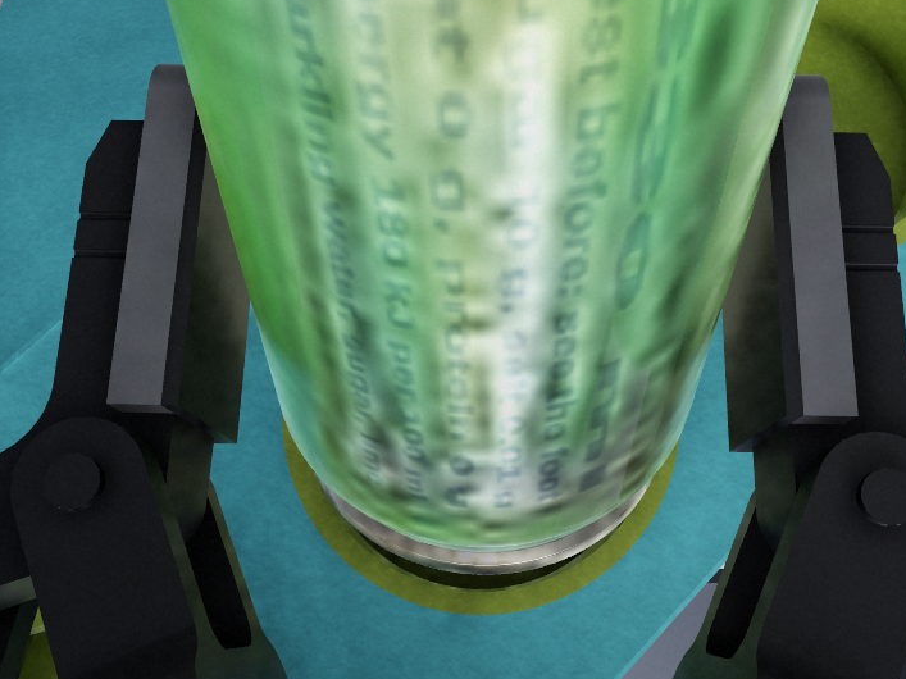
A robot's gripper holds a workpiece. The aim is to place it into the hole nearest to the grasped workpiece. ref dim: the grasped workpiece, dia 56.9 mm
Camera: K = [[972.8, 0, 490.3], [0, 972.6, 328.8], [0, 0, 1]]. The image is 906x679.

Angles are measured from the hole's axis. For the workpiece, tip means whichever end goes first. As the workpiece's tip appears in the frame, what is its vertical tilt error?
Tip tilted down
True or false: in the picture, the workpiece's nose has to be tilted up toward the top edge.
True
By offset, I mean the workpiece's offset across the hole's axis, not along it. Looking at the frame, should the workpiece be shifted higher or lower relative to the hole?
Higher
